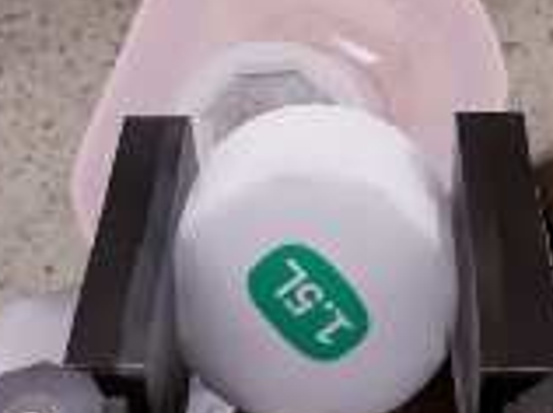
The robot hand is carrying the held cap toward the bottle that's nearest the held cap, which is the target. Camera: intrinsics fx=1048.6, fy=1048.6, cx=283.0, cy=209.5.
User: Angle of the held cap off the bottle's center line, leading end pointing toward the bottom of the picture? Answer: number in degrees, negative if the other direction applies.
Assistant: -13
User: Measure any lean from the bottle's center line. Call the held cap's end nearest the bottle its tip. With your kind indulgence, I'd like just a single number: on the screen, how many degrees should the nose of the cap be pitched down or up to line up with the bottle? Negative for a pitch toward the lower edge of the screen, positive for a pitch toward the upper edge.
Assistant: -13°
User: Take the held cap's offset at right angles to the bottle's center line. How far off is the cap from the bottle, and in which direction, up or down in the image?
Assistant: 9.4 mm down
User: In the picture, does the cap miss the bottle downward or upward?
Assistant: It misses downward in the picture.
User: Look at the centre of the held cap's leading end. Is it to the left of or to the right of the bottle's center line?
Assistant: Right
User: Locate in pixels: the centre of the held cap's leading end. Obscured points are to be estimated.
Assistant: (318, 232)
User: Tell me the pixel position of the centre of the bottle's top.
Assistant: (272, 144)
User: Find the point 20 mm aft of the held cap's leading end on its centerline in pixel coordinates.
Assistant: (310, 300)
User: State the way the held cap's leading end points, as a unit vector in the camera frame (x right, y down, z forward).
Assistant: [0.07, -0.32, 0.94]
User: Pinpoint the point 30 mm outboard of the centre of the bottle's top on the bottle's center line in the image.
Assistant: (257, 153)
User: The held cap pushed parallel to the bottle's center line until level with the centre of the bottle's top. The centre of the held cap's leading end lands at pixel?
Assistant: (321, 209)
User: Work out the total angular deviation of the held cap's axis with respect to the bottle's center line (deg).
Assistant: 13°
